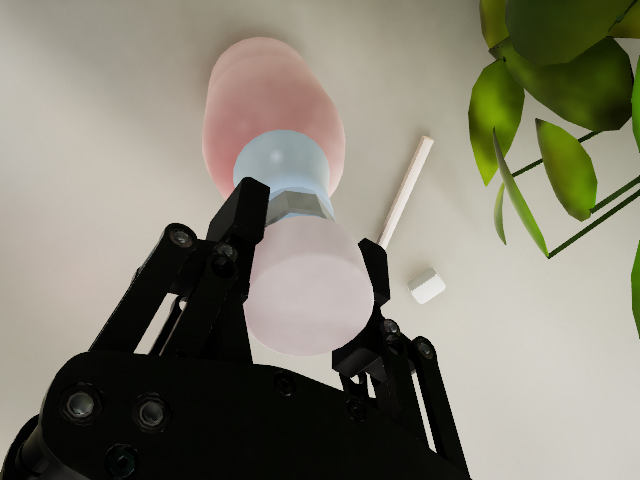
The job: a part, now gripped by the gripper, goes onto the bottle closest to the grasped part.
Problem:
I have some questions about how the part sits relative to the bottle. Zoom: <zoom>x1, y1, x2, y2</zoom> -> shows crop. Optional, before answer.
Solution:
<zoom>210, 140, 440, 370</zoom>
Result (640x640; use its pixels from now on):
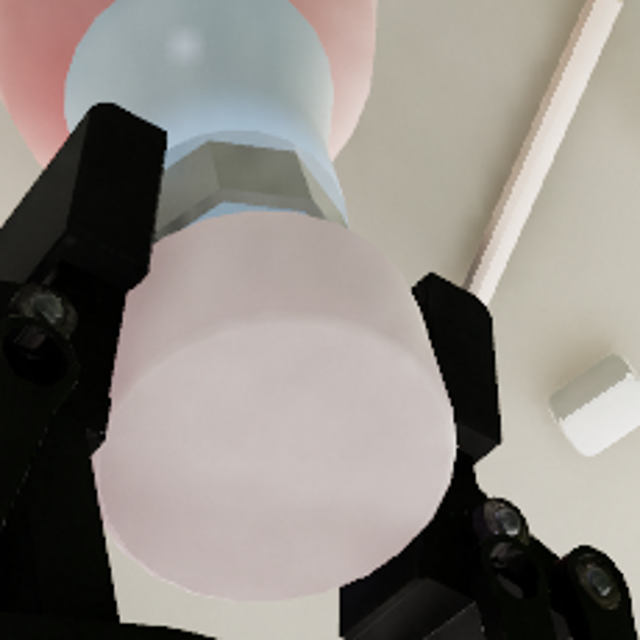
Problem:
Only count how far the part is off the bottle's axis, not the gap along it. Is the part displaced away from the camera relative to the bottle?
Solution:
No
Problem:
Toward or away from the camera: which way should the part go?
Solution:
Away from the camera
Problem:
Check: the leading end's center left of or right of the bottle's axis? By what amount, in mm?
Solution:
0 mm
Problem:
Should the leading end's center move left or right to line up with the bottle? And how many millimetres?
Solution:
0 mm
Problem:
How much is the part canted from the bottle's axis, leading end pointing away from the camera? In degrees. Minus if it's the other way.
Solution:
-4
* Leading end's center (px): [257, 358]
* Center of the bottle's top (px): [245, 295]
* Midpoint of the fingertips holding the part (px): [252, 282]
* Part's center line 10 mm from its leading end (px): [268, 425]
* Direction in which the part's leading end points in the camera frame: [-0.12, -0.52, 0.85]
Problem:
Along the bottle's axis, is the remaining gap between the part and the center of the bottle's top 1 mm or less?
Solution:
No
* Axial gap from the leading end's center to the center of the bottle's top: 22 mm
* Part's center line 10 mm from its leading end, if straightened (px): [271, 417]
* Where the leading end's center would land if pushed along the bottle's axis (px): [231, 252]
